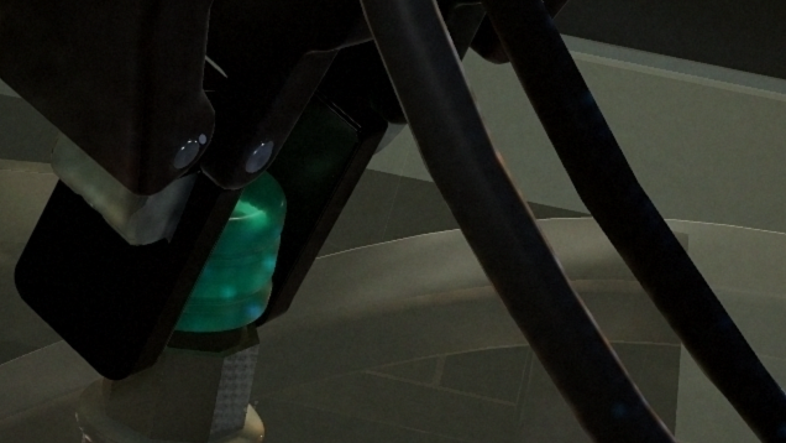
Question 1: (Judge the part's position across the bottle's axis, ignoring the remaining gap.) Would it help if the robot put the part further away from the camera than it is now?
Yes
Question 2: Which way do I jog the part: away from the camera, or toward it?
away
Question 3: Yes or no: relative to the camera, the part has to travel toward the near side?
No
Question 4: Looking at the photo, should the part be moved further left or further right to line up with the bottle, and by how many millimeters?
Further right, 2.6 mm
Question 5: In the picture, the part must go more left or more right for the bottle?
More right
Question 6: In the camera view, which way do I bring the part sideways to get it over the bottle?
To the right
